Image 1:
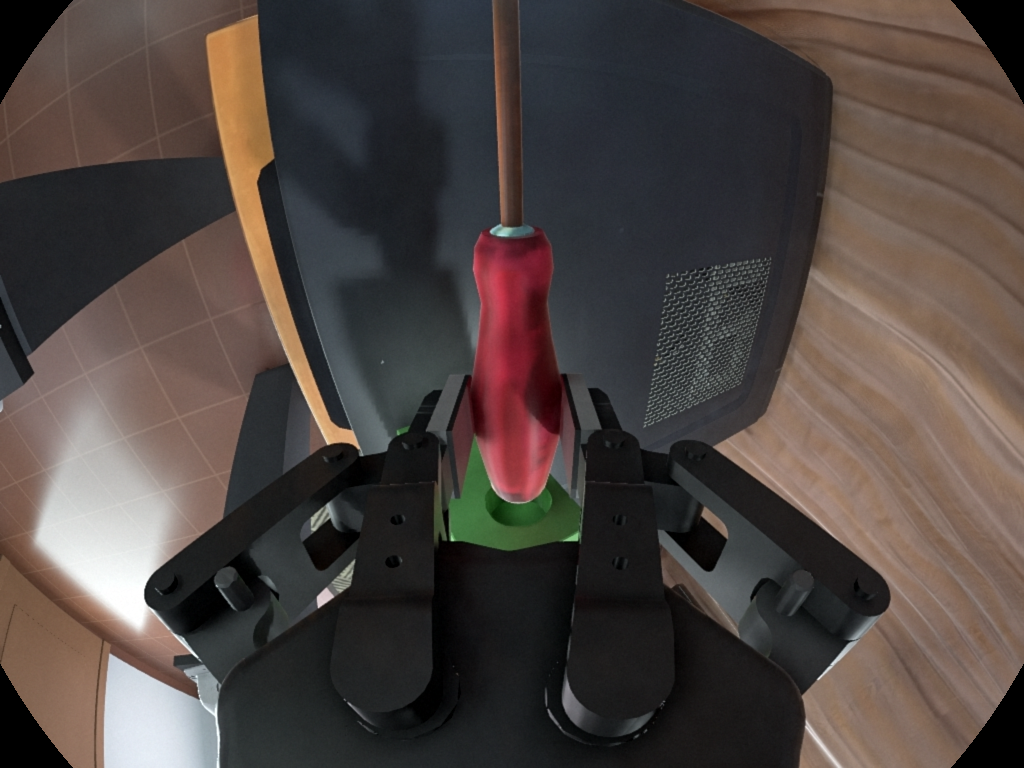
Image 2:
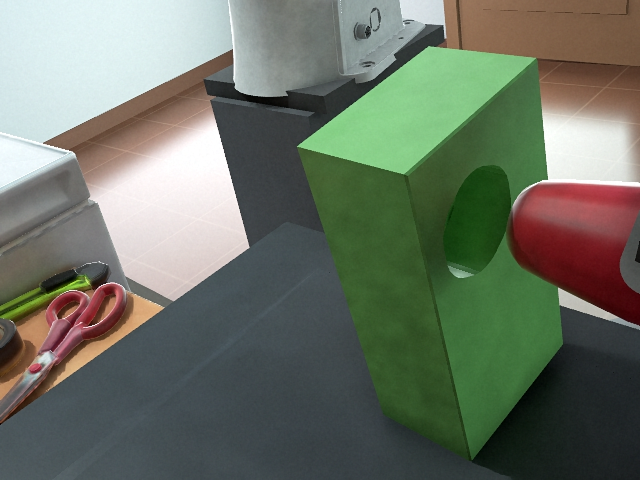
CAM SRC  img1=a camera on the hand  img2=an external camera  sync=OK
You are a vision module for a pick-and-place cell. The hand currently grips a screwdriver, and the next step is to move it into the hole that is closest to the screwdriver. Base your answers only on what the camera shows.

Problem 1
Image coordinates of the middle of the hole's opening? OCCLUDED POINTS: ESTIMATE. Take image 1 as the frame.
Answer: [517, 500]
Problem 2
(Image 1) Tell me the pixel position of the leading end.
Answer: [518, 489]
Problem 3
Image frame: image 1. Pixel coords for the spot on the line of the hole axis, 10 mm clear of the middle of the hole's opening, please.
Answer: [517, 484]
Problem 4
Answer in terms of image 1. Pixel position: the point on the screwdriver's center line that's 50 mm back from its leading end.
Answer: [516, 385]
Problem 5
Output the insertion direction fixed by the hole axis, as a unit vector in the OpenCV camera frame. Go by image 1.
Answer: [0.03, 0.83, 0.56]
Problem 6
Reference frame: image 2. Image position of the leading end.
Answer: [520, 220]
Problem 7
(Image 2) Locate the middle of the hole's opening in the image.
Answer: [478, 222]
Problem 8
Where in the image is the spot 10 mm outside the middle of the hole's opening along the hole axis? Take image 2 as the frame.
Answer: [515, 232]
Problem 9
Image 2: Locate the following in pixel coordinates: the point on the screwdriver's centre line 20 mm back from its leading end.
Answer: [605, 241]
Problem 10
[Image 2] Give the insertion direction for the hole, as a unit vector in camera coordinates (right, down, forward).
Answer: [-0.70, -0.26, 0.66]
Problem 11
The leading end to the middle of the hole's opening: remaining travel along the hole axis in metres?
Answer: 0.011 m
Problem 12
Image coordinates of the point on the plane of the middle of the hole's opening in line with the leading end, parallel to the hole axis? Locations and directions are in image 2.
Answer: [479, 209]
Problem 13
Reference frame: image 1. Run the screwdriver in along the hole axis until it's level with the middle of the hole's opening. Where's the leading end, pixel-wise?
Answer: [519, 506]
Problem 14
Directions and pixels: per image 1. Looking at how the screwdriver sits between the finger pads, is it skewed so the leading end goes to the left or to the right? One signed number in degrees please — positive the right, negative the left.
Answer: 0
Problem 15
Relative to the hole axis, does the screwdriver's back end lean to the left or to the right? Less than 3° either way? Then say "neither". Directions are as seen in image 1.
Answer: neither
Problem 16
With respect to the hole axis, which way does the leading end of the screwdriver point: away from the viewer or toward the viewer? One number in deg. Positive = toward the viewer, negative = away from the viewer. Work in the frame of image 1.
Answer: -1
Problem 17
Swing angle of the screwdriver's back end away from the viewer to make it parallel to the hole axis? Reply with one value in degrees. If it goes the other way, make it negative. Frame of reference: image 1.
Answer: +1
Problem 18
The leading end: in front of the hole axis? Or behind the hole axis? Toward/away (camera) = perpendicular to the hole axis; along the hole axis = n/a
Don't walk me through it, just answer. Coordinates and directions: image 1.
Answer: In front
